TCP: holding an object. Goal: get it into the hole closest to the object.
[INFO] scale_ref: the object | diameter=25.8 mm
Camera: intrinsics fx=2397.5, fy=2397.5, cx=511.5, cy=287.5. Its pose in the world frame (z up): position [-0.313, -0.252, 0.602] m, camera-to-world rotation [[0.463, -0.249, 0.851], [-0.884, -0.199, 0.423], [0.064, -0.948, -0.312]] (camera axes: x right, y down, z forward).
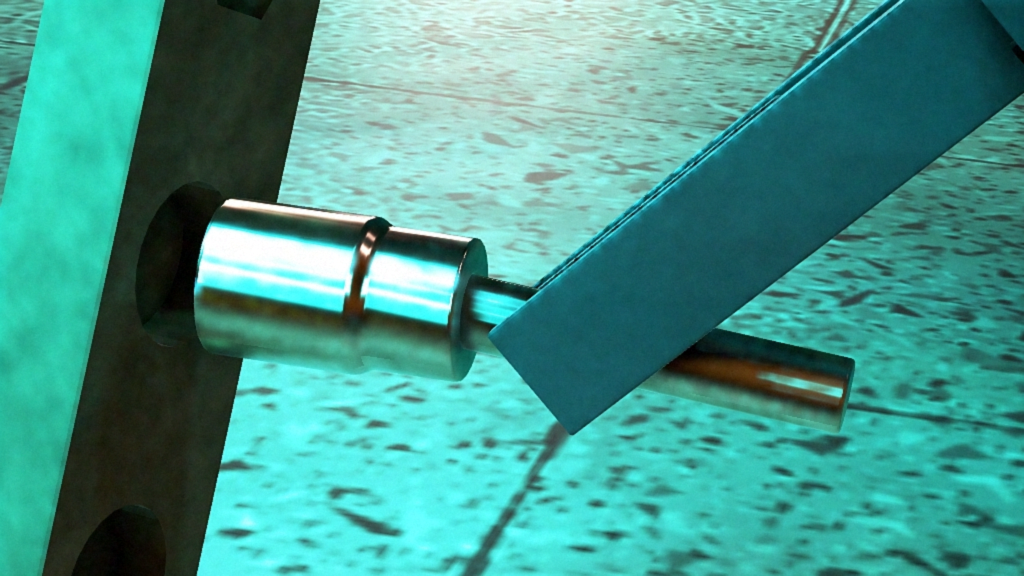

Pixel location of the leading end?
(221, 274)
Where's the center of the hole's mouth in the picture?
(185, 264)
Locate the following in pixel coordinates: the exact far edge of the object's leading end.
(246, 282)
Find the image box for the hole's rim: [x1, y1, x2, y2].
[135, 181, 233, 347]
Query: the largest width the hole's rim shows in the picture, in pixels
169
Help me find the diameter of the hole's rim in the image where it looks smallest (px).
92
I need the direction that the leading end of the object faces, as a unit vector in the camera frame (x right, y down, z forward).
[-0.97, -0.14, 0.21]
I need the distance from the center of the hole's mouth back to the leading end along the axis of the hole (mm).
11
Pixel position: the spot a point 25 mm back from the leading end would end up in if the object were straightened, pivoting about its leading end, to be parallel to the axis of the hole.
(352, 305)
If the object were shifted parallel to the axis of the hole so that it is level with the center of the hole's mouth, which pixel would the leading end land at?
(166, 261)
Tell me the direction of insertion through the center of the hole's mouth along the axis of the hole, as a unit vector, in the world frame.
[0.00, 1.00, 0.00]
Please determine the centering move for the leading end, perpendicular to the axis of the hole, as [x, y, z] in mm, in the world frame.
[5.4, 0.0, -1.8]
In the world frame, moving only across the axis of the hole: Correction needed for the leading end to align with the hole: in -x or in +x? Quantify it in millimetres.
5 mm +x
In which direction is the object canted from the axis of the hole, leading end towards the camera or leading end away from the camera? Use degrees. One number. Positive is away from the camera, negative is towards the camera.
-13
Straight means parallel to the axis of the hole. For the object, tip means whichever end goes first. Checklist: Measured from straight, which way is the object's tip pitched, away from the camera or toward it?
The tip is pitched 13° toward the camera.
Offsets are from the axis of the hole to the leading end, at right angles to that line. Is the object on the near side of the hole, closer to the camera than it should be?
Yes
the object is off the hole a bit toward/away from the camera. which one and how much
toward, 6 mm
